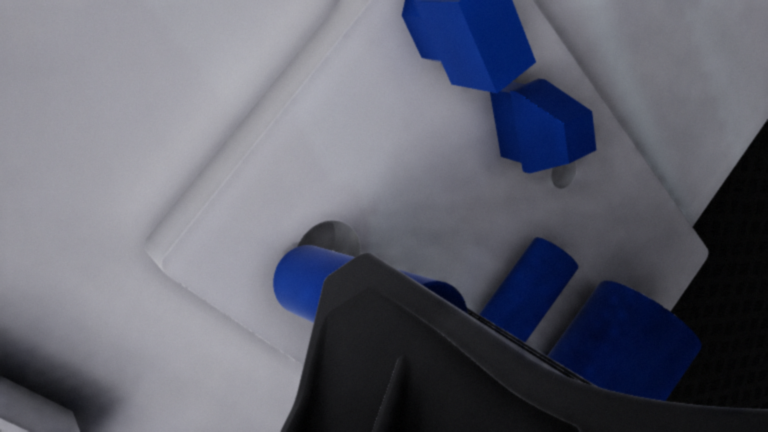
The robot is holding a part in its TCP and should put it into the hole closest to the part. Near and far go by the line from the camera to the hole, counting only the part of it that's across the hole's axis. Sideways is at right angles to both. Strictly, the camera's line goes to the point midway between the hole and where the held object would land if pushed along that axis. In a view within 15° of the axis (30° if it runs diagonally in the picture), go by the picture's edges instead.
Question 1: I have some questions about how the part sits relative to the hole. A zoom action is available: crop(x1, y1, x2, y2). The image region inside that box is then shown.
crop(190, 170, 430, 410)
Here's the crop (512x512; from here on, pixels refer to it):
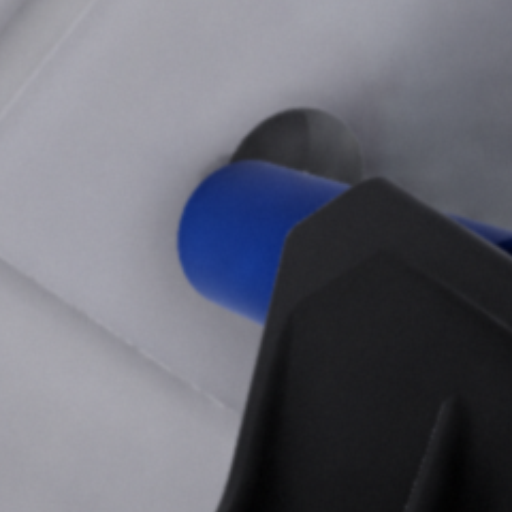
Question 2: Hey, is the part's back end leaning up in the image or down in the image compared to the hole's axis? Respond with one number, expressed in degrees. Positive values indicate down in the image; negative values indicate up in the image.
-8
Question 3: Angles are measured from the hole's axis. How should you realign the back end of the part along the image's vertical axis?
Tilt it down
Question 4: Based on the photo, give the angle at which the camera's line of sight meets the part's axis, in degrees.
29 deg
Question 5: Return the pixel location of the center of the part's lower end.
[244, 233]
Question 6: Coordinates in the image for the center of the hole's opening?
[295, 183]
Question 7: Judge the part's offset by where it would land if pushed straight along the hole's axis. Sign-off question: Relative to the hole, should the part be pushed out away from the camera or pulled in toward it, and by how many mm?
Out away from the camera, 3.9 mm
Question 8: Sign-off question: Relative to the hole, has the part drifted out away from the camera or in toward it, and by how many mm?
In toward the camera, 3.9 mm
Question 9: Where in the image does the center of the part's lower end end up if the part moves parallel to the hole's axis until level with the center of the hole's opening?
[229, 222]
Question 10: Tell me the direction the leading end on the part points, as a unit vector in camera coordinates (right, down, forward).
[-0.54, -0.10, 0.84]
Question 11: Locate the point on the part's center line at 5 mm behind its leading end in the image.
[266, 241]
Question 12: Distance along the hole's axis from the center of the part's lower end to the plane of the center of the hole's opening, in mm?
3.7 mm
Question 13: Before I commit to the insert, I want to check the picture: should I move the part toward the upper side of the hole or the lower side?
Move it toward the upper side in the picture.
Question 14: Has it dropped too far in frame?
Yes
